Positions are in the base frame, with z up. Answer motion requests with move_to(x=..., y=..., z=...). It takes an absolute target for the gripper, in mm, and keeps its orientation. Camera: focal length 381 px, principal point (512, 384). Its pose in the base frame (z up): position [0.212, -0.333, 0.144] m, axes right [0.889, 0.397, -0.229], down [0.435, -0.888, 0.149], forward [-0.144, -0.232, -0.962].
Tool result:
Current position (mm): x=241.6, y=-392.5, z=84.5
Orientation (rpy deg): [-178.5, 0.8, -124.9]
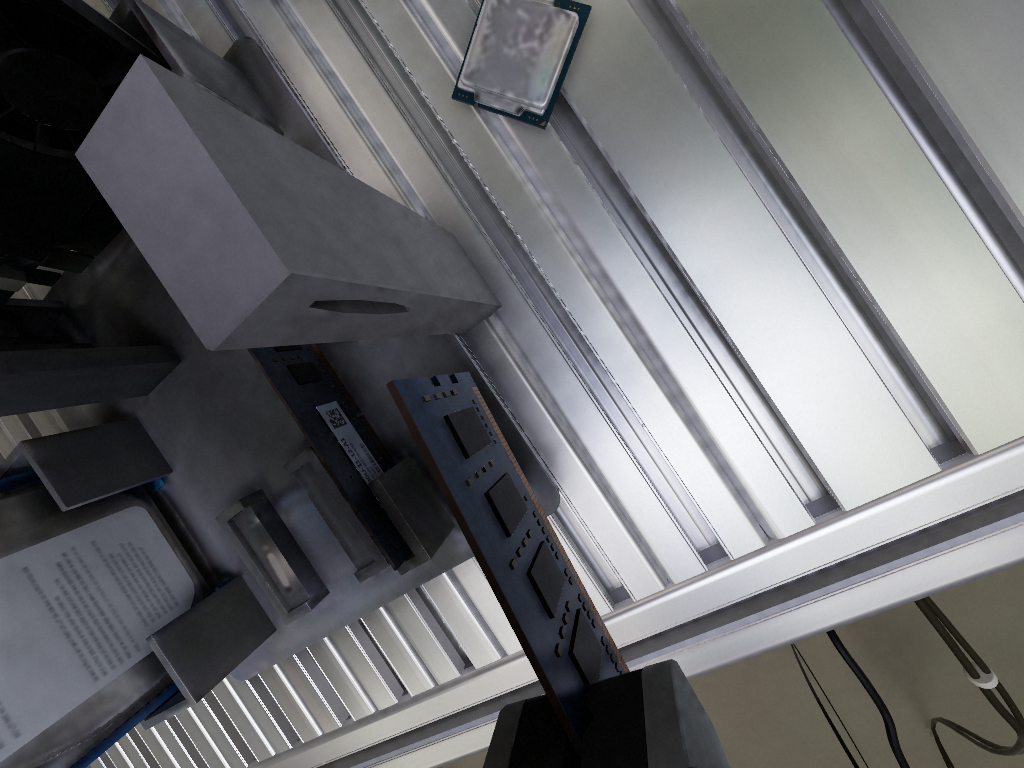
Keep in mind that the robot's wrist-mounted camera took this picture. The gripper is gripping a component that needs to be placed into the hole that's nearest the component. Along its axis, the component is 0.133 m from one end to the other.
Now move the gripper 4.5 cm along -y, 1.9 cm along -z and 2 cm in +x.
move_to(x=261.6, y=-437.5, z=65.5)
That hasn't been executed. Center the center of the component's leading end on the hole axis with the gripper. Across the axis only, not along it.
move_to(x=240.4, y=-394.6, z=85.5)
